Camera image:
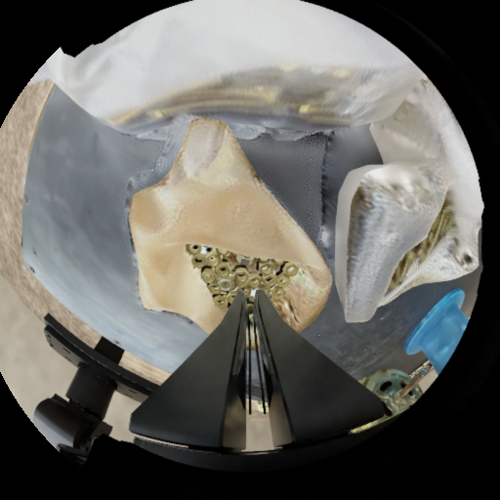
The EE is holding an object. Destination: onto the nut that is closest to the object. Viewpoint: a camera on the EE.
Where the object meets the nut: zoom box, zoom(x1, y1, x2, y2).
zoom(180, 250, 280, 350)
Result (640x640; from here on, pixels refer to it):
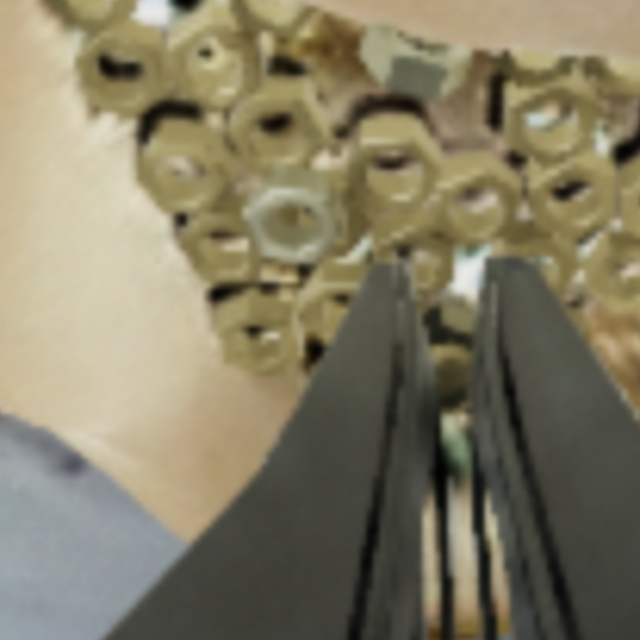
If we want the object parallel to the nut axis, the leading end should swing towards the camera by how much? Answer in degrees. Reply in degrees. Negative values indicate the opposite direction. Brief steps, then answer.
If it were straight, the object would be seen about 42° from end-on
It's seen about 32° from end-on
Its rear end leans 42 - 32 = 10° towards the camera, so its leading end points away from the camera
Answer: 10
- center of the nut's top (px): [413, 266]
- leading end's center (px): [445, 345]
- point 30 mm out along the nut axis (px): [416, 515]
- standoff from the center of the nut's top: 10.9 mm
